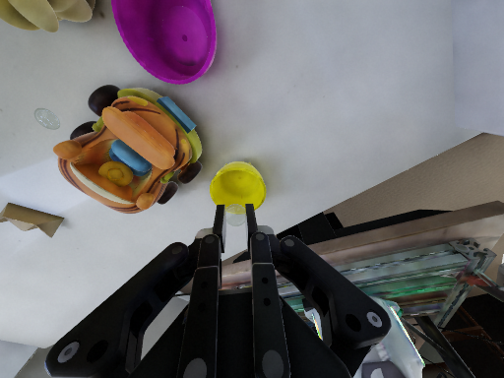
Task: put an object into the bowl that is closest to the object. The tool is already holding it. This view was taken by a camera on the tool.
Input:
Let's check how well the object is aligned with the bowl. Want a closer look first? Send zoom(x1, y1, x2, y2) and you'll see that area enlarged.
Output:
zoom(200, 150, 300, 250)
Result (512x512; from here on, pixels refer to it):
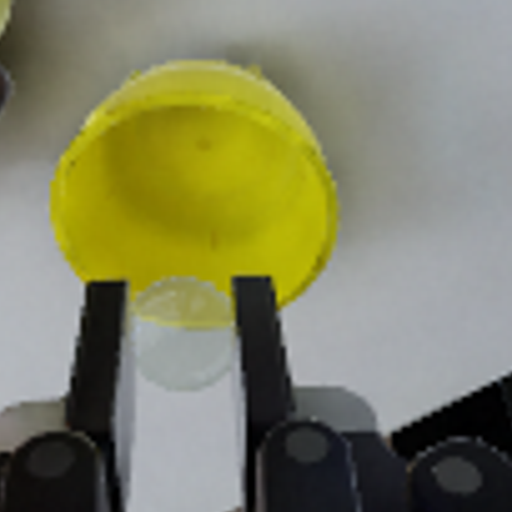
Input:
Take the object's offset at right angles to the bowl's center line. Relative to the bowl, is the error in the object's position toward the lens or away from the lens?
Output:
Away from the lens
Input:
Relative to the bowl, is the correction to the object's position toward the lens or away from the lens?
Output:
Toward the lens
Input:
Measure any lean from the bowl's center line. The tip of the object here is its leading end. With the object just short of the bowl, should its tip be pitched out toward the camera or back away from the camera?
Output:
Out toward the camera
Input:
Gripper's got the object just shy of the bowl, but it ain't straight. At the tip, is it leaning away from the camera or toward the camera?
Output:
Away
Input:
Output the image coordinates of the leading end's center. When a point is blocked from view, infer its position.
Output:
(183, 330)
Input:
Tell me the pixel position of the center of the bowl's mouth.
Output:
(194, 225)
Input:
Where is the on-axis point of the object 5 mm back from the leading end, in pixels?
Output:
(183, 339)
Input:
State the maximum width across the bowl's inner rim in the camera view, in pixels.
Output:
267
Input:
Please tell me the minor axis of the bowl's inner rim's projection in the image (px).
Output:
215
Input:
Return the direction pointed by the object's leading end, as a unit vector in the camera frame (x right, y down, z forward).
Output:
[-0.09, -0.16, 0.98]
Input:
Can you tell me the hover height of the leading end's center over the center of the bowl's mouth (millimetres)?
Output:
23
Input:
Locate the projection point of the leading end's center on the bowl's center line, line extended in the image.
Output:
(185, 299)
